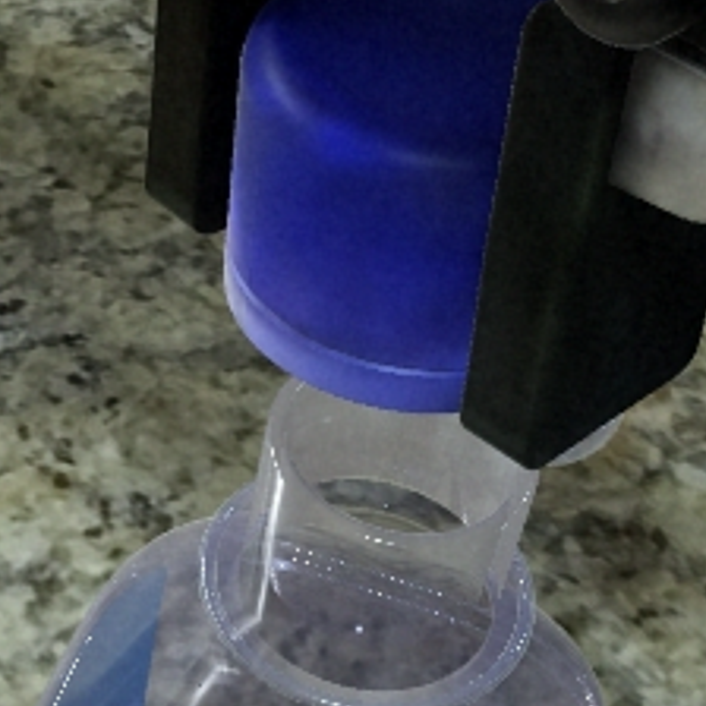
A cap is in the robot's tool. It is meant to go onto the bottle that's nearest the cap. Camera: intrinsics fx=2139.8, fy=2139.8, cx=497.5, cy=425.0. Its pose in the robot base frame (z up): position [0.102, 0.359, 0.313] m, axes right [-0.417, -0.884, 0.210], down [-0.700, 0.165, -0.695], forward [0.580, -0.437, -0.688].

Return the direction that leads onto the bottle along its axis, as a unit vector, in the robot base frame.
[0.00, 0.00, -1.00]
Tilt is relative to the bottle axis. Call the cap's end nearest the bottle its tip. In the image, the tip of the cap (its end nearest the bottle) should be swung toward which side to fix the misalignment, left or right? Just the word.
left
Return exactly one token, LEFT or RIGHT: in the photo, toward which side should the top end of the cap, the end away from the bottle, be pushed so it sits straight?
RIGHT
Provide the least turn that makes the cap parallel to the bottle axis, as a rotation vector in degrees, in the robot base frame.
[3, -4, 0]
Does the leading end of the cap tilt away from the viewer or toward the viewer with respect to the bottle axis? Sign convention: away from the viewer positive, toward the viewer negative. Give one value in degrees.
-1
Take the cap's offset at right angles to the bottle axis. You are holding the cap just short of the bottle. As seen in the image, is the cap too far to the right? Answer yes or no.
No
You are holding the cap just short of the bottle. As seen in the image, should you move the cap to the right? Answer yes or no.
Yes
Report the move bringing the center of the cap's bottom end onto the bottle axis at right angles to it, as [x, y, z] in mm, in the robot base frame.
[3.9, -5.6, 0.0]
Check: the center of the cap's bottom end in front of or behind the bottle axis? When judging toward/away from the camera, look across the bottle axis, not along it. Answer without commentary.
in front
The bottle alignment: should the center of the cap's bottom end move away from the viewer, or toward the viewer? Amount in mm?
away, 6 mm
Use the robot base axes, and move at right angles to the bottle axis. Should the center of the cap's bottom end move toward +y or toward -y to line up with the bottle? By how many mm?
-y, 6 mm
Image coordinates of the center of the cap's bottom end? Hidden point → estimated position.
(413, 288)
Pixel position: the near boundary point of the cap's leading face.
(380, 411)
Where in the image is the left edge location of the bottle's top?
(268, 409)
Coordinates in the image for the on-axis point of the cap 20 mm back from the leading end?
(441, 81)
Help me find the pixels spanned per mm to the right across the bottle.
11.0
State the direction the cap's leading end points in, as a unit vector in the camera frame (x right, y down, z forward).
[-0.13, 0.73, 0.67]
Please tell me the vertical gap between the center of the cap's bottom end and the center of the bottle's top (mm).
24 mm
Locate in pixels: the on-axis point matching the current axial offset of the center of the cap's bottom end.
(456, 248)
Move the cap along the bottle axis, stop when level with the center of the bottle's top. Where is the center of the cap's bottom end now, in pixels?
(364, 485)
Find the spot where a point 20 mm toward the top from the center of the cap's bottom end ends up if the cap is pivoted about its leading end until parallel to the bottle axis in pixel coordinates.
(462, 89)
